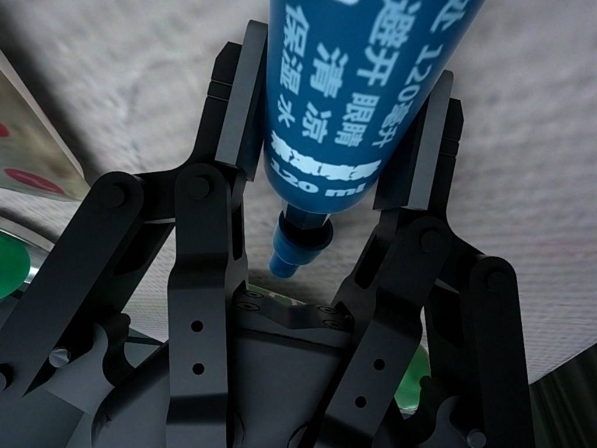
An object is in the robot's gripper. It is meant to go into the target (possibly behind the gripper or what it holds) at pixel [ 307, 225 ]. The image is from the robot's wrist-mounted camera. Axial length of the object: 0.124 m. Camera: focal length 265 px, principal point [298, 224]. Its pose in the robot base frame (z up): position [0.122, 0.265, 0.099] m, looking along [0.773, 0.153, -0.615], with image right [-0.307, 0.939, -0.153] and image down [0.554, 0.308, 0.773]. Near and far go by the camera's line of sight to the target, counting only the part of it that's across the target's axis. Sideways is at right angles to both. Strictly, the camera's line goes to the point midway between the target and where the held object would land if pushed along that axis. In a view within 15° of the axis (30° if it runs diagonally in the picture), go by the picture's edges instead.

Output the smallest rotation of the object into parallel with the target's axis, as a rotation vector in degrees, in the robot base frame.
[0, -7, -9]
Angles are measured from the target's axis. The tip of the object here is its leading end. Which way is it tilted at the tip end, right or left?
right
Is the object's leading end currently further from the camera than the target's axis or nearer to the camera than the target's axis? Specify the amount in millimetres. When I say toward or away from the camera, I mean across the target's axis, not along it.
2.4 mm nearer
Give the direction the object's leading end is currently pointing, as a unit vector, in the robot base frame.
[0.98, 0.15, -0.12]
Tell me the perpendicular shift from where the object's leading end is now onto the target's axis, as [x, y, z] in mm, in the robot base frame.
[0.0, 4.7, -1.2]
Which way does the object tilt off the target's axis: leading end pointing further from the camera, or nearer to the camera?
further
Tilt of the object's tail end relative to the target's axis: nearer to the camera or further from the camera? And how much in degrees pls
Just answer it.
9° nearer
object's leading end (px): [306, 208]
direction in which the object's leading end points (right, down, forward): [-0.14, 0.50, 0.85]
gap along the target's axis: 12.6 mm
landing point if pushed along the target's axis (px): [297, 224]
